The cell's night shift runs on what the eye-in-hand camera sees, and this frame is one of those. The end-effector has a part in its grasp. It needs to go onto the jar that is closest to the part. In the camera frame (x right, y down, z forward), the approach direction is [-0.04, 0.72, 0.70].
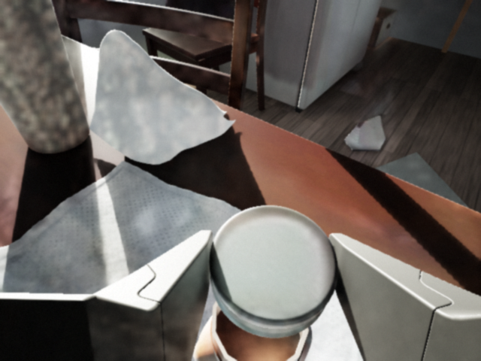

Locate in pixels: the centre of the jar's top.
(259, 318)
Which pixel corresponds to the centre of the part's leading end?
(269, 273)
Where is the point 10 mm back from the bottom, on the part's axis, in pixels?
(272, 260)
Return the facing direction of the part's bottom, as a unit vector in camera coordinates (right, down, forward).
[-0.02, 0.65, 0.76]
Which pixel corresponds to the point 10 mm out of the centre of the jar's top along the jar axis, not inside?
(261, 307)
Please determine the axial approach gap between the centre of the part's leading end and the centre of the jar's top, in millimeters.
16.7 mm
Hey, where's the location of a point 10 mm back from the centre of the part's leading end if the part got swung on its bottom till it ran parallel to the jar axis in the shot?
(272, 257)
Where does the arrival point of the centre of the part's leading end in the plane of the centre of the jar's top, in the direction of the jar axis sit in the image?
(265, 294)
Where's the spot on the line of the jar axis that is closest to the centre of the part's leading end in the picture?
(263, 298)
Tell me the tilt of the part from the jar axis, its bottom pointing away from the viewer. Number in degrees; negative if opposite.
4.9
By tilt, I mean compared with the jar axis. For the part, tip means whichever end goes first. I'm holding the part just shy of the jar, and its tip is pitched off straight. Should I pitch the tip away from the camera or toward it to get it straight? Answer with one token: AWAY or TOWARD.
TOWARD
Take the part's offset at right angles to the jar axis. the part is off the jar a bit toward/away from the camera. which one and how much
away, 9.7 mm
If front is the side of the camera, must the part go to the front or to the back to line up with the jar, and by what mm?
To the front, 9.7 mm.
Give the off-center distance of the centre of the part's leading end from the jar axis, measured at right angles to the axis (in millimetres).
9.7 mm
